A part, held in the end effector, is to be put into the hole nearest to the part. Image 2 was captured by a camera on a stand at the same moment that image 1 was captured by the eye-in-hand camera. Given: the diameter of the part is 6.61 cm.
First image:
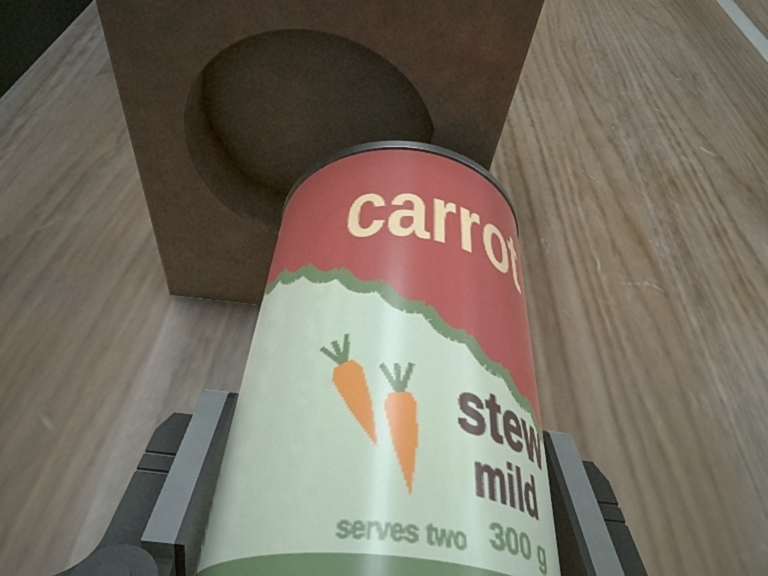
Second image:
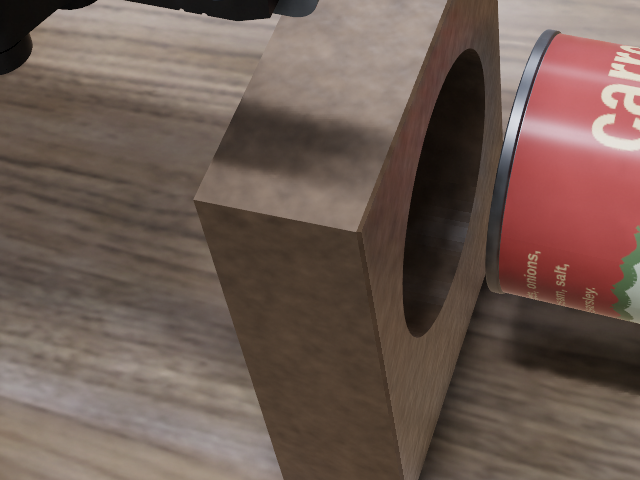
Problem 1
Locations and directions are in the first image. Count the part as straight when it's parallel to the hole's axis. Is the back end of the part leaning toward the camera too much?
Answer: No
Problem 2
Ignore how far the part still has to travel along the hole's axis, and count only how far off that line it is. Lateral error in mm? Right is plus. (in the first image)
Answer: 26.6 mm
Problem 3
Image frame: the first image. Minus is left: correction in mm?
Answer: -26.6 mm
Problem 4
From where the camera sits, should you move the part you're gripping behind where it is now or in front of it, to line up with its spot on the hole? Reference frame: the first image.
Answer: In front
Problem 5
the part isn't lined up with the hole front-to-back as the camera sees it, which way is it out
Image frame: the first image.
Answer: back, away from the camera
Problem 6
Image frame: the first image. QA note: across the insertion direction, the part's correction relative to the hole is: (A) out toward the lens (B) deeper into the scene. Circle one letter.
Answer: A
